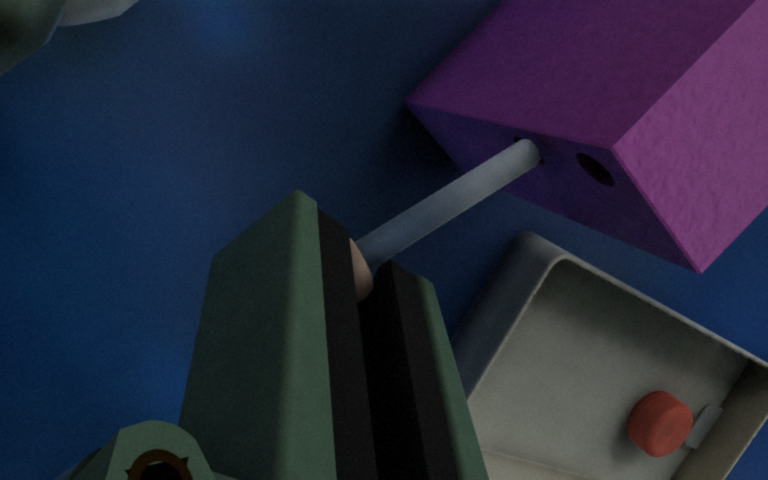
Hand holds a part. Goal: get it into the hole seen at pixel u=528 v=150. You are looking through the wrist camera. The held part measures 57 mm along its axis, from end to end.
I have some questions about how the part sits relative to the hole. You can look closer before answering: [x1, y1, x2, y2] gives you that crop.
[390, 50, 610, 270]
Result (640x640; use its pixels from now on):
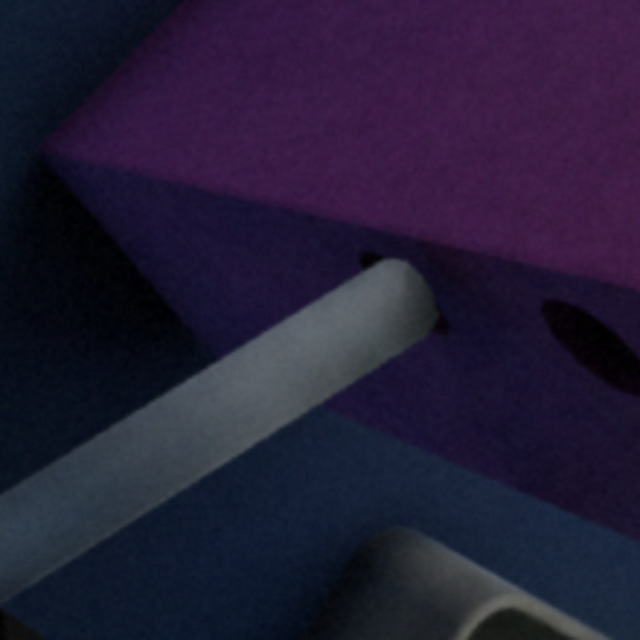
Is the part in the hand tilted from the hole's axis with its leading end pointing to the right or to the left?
right
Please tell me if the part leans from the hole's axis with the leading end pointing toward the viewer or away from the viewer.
away
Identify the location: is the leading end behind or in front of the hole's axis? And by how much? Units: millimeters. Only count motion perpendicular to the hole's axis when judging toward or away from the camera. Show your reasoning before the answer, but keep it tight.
Leading end at (416, 290), hole at (403, 293)
Gap along the axis ≈ 1.8 mm
Pushed straight in, it lands at (435, 272)
Its miss has a component of 37.2 px toward the viewer
Scale that way ≈ 4.08 px/mm
Offset = 37.2 / 4.08 = 9.1 mm
Answer: in front, 9.1 mm
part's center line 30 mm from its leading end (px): (48, 511)
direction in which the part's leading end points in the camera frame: [0.85, -0.51, 0.17]
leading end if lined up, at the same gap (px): (386, 311)
